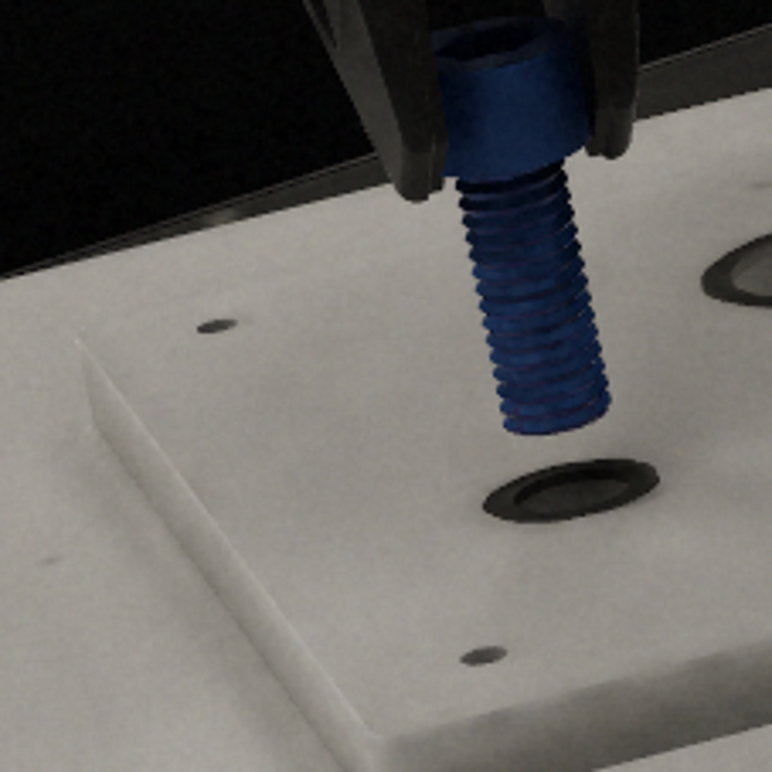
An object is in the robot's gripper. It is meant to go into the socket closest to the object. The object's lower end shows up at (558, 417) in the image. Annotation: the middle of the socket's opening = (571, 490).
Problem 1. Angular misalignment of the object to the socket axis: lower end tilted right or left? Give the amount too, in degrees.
1 deg left

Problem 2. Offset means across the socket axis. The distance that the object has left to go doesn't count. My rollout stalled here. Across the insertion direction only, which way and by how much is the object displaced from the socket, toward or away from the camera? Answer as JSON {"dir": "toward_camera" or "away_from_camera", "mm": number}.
{"dir": "toward_camera", "mm": 2}

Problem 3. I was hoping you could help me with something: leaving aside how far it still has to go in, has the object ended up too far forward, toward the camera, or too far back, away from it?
forward
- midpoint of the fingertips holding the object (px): (530, 146)
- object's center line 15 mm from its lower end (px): (525, 221)
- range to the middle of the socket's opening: 54.1 cm
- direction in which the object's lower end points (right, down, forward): [0.17, 0.90, 0.40]
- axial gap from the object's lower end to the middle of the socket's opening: 6 mm
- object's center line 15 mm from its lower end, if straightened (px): (521, 221)
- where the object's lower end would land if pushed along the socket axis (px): (573, 497)
